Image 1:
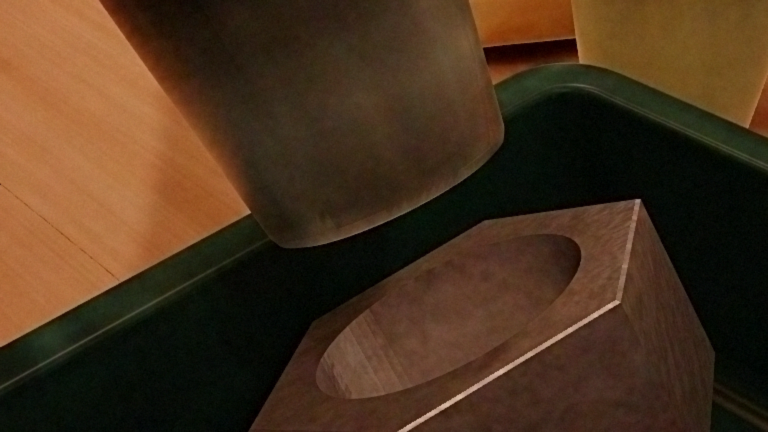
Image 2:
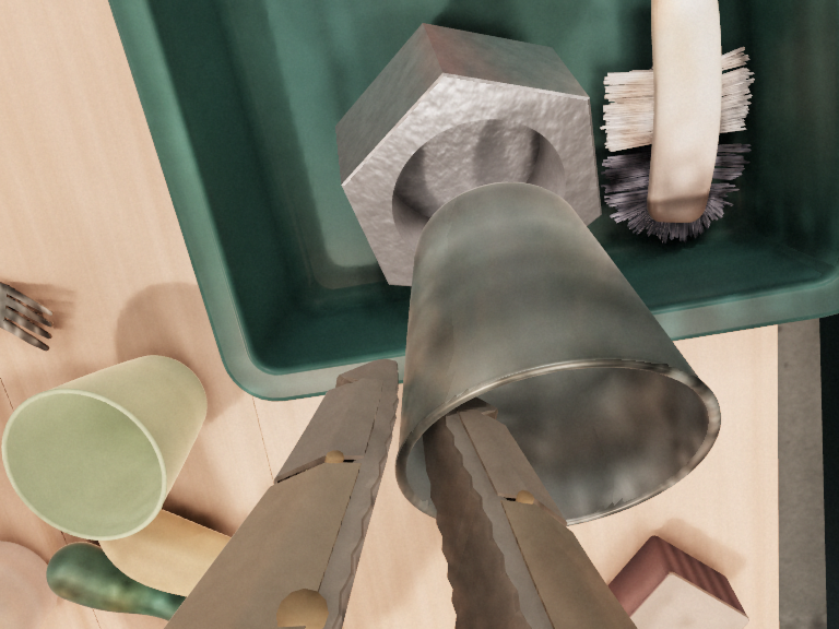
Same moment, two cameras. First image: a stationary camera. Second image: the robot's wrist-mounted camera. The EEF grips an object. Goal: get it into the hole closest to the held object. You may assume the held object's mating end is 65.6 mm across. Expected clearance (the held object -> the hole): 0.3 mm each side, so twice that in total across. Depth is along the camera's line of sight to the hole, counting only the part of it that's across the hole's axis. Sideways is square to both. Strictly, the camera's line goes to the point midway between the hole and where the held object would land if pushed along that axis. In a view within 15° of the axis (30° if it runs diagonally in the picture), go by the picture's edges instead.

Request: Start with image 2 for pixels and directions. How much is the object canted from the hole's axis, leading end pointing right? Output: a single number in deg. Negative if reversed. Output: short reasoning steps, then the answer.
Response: Leading end at [497, 247]
50 mm back along its center line: [528, 364]
If it were straight, that would be at [539, 360]
The difference has a component of 11.6 px left
At about 3.64 px/mm, that's 11.6 / 3.64 = 3.2 mm
Its tail end leans asin(3.2 / 50) = 4° that way, so its leading end points right
=> 4
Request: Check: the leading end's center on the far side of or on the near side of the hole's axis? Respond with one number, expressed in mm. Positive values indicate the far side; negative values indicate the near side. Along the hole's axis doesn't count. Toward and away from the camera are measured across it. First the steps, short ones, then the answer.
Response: Image 2: leading end at [497, 247], hole at [479, 201]
Image 1: leading end at [391, 191], hole at [446, 312]
Let g be the gap along the axis, d the offset away from image 2's camera, and s the offset to the right in image 2
s ≈ 0.1 mm
In image 2 it looks 16.5 mm out along the axis: 0.61 g + 0.8 d = 16.5
In image 1 it looks 28.6 mm out along the axis: 0.94 g + 0.26 d - 0.22 s = 28.6
Solving: g = 31.4 mm, d = -3.3 mm
=> -3.3
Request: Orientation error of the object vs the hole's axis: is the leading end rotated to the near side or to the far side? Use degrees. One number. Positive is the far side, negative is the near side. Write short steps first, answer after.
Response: If it were straight, the object would be seen about 42° from end-on
It's seen about 42° from end-on
Its tail end leans 42 - 42 = 0°
=> 0
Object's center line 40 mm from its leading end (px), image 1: [310, 24]
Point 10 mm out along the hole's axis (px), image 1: [426, 274]
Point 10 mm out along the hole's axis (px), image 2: [485, 217]
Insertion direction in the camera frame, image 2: [-0.15, -0.70, 0.70]
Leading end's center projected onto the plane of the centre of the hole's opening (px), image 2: [477, 195]
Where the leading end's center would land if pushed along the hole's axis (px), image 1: [455, 311]
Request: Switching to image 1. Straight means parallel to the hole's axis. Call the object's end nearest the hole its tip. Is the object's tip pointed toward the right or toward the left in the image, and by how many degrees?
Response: Toward the left, 2°
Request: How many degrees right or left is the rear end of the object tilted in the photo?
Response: 2° right.
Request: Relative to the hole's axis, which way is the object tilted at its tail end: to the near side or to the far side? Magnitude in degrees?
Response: Far side, 3°
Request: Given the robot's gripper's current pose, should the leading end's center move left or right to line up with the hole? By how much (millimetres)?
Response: Left, 2.0 mm
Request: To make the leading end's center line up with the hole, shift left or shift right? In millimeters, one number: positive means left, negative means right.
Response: 2.0
